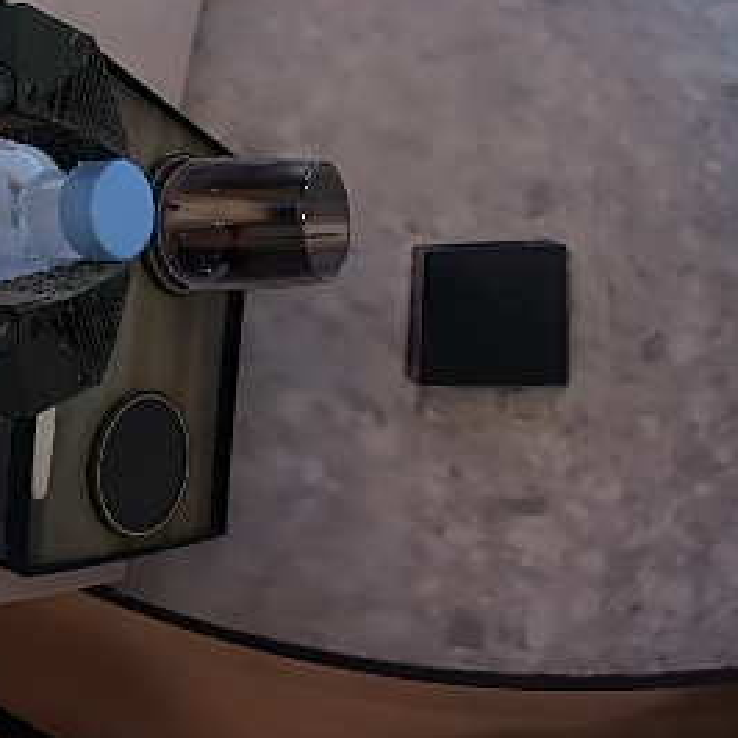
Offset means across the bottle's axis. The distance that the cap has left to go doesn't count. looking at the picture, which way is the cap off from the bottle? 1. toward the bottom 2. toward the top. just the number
2
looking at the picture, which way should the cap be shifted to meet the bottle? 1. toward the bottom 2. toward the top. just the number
1
